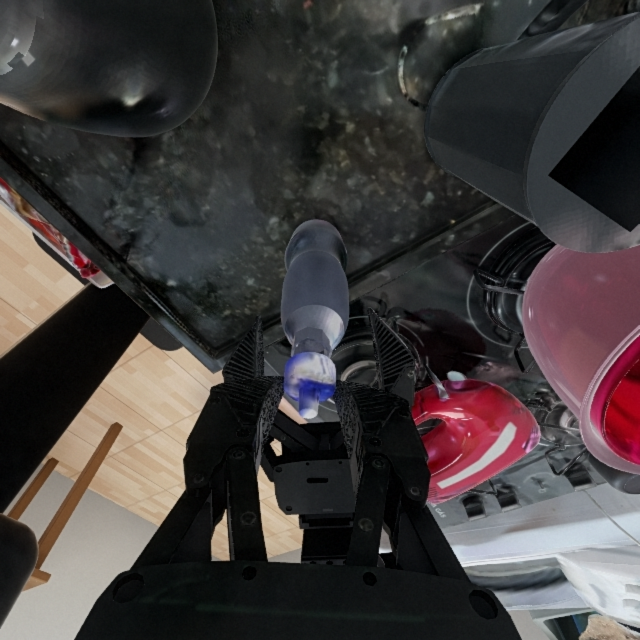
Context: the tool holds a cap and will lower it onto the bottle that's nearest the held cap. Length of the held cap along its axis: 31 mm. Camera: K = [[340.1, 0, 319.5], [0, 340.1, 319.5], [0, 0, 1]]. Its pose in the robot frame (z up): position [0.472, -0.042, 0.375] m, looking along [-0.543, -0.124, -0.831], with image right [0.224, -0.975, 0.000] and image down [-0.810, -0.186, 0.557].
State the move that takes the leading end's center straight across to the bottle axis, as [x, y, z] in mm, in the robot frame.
[0.4, 0.4, 0.0]

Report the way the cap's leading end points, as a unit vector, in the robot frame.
[0.14, 0.01, -0.99]

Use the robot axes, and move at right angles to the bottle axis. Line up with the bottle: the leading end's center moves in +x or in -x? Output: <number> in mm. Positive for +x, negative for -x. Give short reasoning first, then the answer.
Move right ≈ -0.3 mm, along [0.18, -0.98, 0.00]
Move away from the camera ≈ -0.5 mm, along [-0.98, -0.18, 0.00]
x: -0.3 × 0.18 + -0.5 × -0.98 = 0.4 mm
Final answer: +0.4

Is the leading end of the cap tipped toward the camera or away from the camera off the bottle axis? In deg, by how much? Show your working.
If it were straight, the cap would be seen about 42° from end-on
It's seen about 50° from end-on
Its rear end leans 50 - 42 = 8° away from the camera, so its leading end points toward the camera
Final answer: Toward, 8°
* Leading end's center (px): (310, 368)
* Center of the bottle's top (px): (310, 353)
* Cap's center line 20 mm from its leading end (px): (308, 396)
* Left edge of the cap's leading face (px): (285, 367)
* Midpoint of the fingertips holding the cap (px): (309, 376)
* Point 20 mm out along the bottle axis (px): (309, 375)
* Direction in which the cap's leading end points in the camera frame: [0.02, -0.66, 0.75]
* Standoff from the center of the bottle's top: 13.2 mm
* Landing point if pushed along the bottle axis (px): (310, 354)
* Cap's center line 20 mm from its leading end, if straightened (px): (309, 393)
